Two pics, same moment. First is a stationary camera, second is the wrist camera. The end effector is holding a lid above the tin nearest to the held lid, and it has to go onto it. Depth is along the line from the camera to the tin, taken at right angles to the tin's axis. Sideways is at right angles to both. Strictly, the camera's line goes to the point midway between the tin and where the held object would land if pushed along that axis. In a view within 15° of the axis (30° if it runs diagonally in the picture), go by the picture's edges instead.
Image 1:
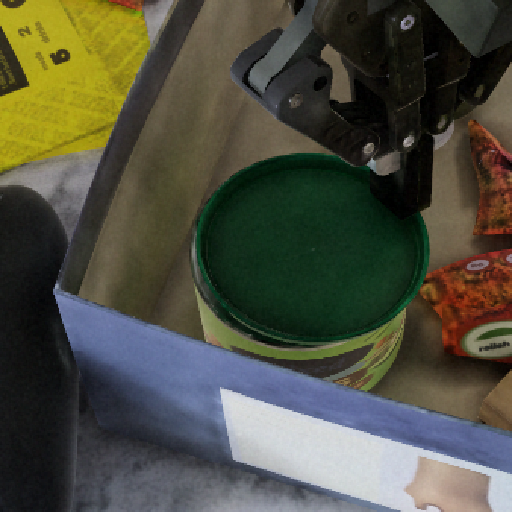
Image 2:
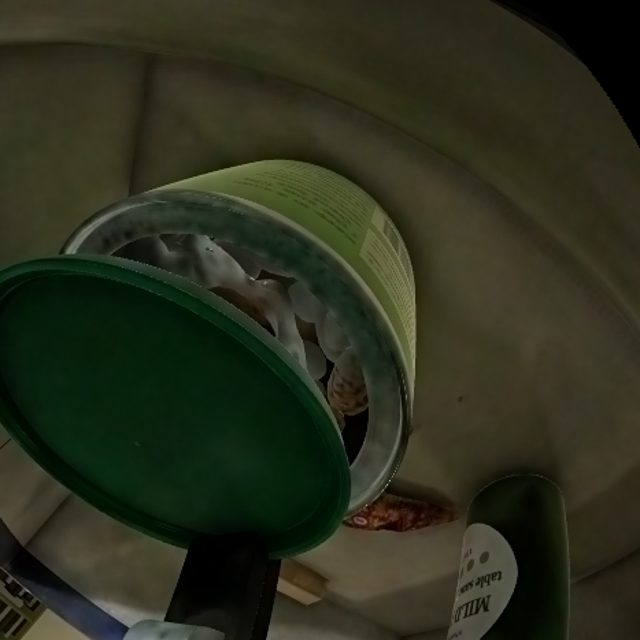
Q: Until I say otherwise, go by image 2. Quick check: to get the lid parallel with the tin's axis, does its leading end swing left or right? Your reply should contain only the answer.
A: Right

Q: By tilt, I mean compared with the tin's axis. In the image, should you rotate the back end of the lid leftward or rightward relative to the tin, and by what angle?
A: Leftward, 8°

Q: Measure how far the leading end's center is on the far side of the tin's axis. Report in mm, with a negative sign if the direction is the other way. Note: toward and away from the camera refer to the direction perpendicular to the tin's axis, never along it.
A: 7.9

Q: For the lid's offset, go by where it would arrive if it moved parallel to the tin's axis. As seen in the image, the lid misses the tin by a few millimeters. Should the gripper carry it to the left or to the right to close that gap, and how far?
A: To the right, 4.0 mm

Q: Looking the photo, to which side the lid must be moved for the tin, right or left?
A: Right
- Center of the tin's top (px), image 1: (300, 246)
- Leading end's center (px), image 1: (312, 250)
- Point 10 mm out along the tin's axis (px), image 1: (300, 233)
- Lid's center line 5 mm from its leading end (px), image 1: (313, 242)
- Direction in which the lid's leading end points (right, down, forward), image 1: [-0.09, 0.63, 0.77]
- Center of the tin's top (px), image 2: (193, 405)
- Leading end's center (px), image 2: (139, 439)
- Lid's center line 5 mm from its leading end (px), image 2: (128, 457)
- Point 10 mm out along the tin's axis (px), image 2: (167, 437)
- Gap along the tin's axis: 10.0 mm
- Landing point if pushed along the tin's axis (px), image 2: (165, 410)
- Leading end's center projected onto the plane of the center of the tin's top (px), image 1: (313, 263)

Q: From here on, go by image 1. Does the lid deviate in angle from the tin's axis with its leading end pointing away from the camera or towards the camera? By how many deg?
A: Towards, 7°

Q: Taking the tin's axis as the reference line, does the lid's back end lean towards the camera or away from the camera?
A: Away

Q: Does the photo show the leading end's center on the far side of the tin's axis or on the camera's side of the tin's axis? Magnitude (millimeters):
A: Camera's side, 7.7 mm

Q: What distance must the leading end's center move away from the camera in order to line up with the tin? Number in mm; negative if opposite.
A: 7.7
